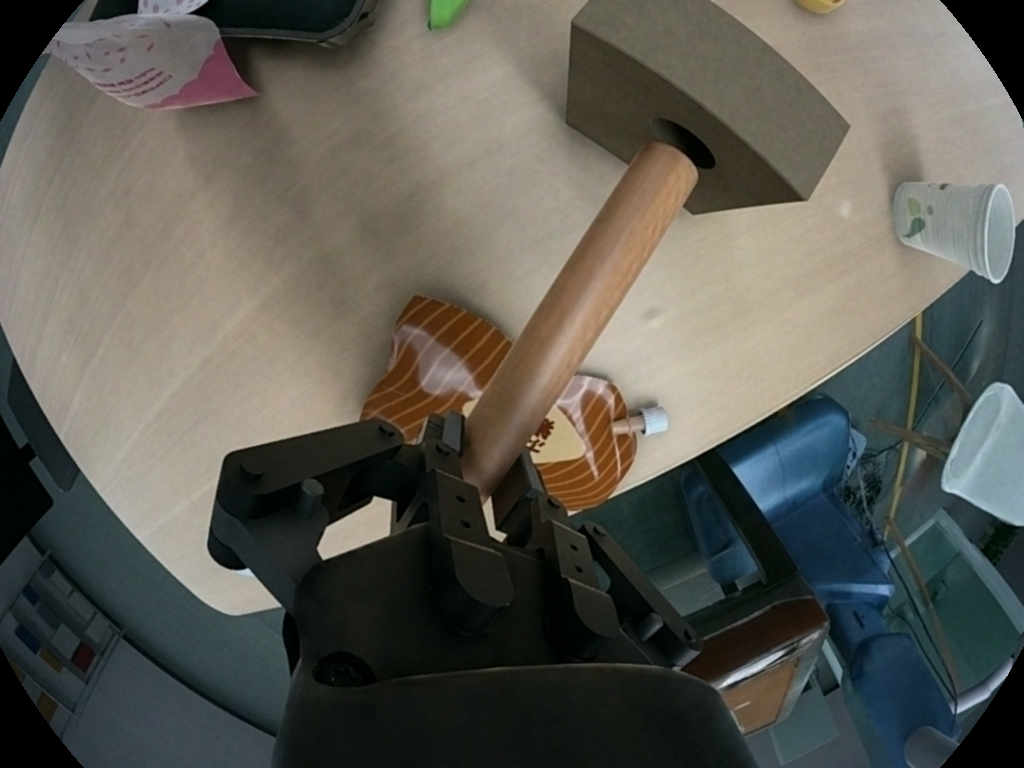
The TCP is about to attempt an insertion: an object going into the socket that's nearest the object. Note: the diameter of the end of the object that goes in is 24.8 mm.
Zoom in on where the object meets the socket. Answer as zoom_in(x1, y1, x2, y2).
zoom_in(500, 110, 770, 380)
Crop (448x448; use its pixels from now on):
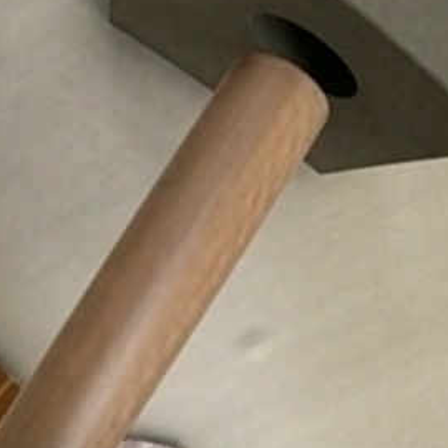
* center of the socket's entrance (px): [301, 56]
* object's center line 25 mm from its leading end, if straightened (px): [226, 164]
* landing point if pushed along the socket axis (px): [302, 59]
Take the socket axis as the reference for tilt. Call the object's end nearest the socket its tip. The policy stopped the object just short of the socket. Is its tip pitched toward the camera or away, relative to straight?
Its tip is pitched away from the camera.
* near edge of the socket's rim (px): [316, 36]
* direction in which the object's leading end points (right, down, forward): [0.53, -0.82, -0.21]
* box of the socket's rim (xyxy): [247, 13, 357, 98]
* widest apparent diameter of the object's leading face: 106 px
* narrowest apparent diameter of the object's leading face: 45 px
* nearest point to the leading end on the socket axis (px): [284, 80]
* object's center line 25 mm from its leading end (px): [233, 164]
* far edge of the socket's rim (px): [289, 73]
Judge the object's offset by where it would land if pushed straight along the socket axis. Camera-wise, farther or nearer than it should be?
Farther
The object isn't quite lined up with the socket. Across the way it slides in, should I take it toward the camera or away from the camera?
toward
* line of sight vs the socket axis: 68°
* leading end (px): [284, 83]
